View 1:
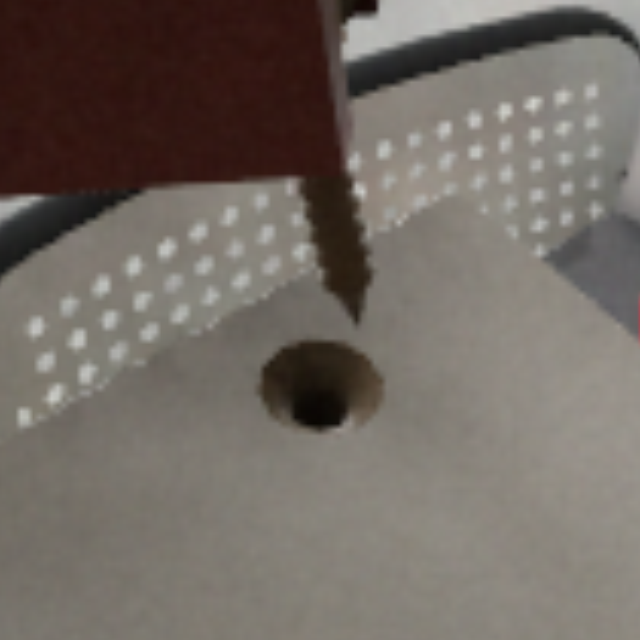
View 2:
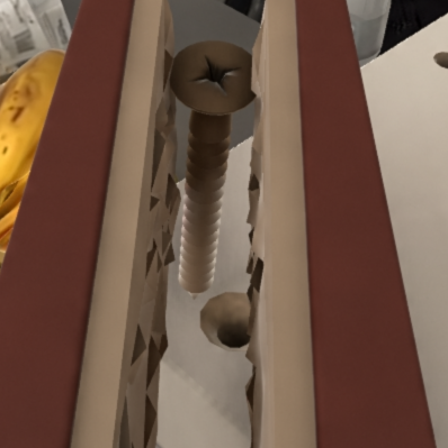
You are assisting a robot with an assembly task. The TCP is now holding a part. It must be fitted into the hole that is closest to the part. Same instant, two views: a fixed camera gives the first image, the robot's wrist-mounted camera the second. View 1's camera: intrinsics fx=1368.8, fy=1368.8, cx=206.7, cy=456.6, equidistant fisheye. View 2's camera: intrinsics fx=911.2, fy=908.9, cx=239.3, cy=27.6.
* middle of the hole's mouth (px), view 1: (321, 386)
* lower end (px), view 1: (359, 328)
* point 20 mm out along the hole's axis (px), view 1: (338, 132)
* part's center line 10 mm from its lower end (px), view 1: (331, 209)
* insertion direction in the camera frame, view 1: [0.02, 0.60, 0.80]
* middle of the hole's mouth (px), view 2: (236, 320)
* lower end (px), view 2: (193, 300)
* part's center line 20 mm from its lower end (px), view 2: (204, 194)
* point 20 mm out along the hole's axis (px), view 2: (255, 179)
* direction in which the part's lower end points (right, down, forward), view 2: [-0.08, 0.69, 0.72]
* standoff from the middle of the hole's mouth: 1 mm
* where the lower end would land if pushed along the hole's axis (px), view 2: (193, 304)
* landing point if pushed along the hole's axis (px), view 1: (358, 336)
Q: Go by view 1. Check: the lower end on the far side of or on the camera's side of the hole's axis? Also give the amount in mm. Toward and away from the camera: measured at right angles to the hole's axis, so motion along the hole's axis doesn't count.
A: 4 mm to the far side
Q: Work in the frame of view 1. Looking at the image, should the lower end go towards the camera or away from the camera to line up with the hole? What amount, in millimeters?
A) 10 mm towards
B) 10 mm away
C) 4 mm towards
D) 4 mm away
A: C
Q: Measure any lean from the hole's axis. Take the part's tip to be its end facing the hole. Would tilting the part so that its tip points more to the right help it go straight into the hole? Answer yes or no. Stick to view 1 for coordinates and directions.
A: no
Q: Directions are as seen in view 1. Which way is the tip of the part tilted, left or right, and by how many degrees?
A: Right, 13 degrees
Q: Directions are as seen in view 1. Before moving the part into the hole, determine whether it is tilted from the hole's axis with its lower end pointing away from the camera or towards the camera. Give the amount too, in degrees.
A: 1° towards
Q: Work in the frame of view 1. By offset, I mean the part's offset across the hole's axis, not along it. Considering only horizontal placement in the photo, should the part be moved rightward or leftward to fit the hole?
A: It should be moved leftward.
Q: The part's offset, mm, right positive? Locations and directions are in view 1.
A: 2 mm
